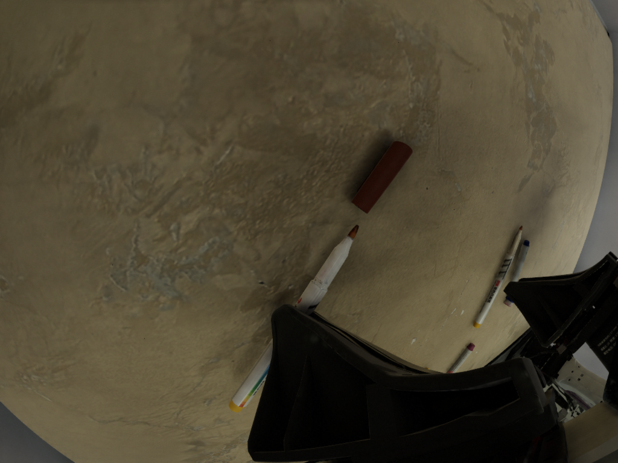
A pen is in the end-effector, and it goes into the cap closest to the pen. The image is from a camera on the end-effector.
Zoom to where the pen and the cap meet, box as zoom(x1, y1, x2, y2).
zoom(300, 180, 400, 280)
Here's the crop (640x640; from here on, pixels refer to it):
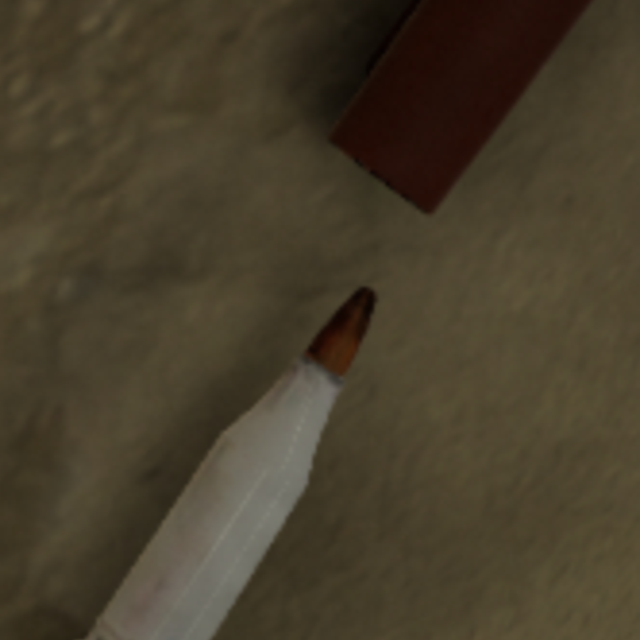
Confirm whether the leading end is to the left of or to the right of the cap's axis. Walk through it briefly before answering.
Leading end at (371, 288), cap at (378, 177)
Gap along the axis ≈ 7.5 mm
Pushed straight in, it lands at (427, 212)
Its miss has a component of 60.0 px right
Scale that way ≈ 12.46 px/mm
Offset = 60.0 / 12.46 = 4.8 mm
So: Right
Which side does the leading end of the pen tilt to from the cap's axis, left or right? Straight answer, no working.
Left
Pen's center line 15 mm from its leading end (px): (270, 450)
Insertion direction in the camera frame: [0.58, -0.80, -0.15]
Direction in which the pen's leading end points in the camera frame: [0.53, -0.85, -0.07]
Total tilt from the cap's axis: 6 degrees
